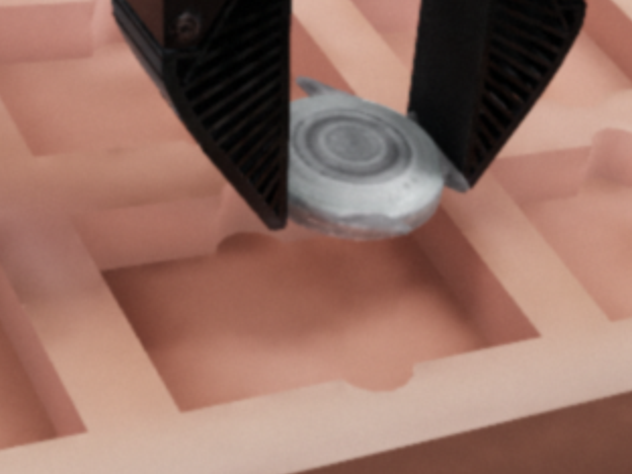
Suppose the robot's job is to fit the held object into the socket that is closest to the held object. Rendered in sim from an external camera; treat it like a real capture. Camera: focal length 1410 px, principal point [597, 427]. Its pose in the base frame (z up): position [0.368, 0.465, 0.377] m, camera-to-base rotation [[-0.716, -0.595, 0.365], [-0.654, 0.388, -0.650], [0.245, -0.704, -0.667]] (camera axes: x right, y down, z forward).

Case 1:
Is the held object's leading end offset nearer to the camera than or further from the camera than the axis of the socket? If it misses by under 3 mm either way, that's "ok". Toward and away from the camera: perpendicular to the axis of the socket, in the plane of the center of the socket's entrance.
further

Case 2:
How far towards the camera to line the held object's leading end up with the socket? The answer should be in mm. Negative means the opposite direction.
+24.0

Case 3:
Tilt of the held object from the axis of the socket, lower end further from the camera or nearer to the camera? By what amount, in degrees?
further, 4°

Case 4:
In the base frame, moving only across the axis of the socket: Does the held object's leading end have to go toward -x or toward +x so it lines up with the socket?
-x

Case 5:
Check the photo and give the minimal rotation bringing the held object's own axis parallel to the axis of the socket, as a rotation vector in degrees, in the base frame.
[3, 4, 0]

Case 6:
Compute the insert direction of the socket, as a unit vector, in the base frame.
[0.00, 0.00, -1.00]

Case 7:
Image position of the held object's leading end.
[346, 181]

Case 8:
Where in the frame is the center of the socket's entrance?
[309, 279]

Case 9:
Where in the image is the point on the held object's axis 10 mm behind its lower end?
[352, 145]

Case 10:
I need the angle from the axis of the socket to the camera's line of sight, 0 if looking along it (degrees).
51°

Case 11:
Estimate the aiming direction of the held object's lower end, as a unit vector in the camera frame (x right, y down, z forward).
[-0.26, 0.65, 0.72]

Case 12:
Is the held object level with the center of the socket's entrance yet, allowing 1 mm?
no

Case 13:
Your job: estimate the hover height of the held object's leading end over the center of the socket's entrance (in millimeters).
9.7 mm

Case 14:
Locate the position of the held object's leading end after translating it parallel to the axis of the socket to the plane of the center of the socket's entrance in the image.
[341, 216]

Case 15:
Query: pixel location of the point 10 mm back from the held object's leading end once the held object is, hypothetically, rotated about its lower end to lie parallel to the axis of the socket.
[352, 143]

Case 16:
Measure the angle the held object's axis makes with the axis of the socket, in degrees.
4°
